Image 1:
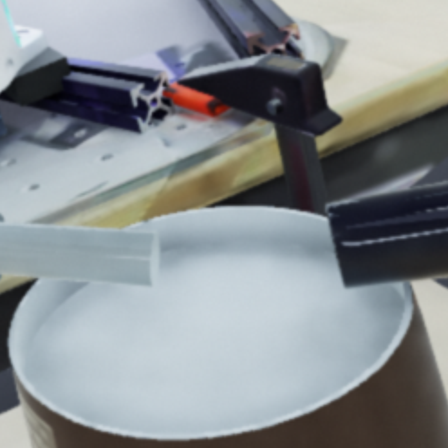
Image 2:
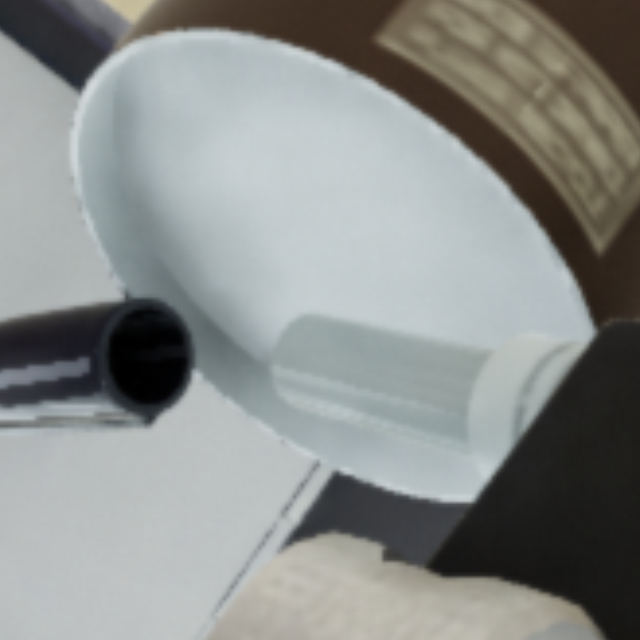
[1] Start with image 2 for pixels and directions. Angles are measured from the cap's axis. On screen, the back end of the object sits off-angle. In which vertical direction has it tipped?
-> Down
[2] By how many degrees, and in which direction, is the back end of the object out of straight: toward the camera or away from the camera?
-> 5°, toward the camera
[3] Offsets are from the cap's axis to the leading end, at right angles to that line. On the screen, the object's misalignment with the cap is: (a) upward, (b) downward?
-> (b) downward
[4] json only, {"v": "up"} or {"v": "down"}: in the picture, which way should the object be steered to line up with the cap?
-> {"v": "up"}
